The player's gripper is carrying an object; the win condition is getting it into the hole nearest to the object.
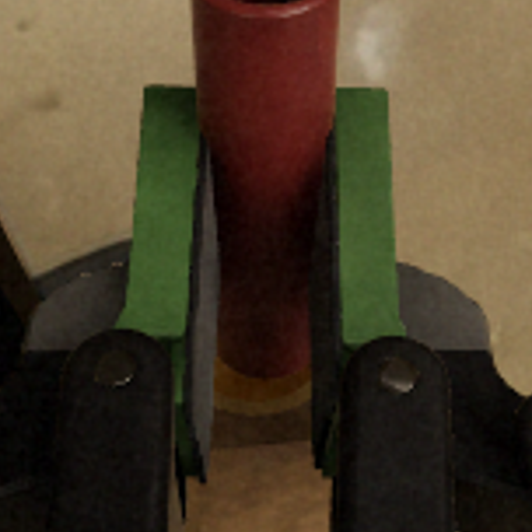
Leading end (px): (266,337)
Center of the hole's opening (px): (256,343)
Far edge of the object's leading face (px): (266,295)
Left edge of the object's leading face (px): (210,338)
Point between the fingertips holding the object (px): (267,144)
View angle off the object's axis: 40°
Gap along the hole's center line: 2.0 mm
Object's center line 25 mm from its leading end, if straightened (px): (268,230)
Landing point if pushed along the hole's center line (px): (266,344)

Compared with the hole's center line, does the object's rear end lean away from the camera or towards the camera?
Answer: Away

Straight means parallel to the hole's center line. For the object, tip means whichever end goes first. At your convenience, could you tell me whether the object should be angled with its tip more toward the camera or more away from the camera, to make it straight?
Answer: Away

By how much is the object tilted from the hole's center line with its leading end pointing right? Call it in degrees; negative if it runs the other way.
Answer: 1

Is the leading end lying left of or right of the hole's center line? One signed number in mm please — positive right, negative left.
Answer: 1.6

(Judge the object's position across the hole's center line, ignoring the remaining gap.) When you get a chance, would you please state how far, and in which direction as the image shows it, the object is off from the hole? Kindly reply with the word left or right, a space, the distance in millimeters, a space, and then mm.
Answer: right 1.6 mm
